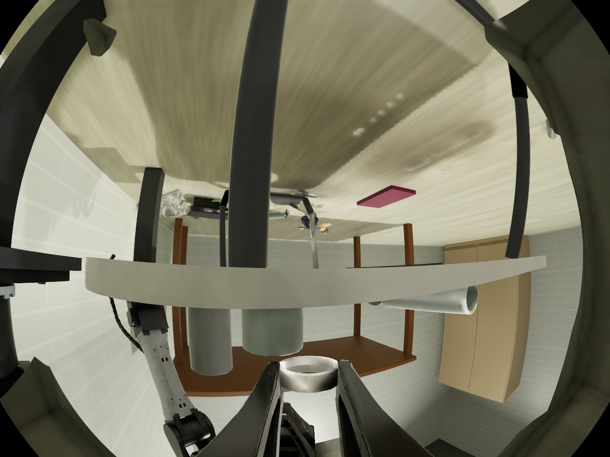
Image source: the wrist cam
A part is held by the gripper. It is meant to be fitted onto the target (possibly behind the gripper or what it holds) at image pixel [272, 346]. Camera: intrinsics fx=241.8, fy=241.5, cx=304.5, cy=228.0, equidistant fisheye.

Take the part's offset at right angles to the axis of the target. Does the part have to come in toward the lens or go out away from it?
out
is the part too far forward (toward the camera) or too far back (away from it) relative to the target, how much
too far forward, 4.4 mm
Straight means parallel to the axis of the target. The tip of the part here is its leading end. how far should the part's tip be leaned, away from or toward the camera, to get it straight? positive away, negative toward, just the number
-3°
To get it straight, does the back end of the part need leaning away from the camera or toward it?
Away from the camera
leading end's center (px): (308, 364)
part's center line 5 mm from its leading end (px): (308, 374)
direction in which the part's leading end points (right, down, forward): [-0.01, -0.97, 0.23]
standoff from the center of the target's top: 6.8 mm
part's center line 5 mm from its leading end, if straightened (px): (308, 374)
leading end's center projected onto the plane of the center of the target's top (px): (308, 349)
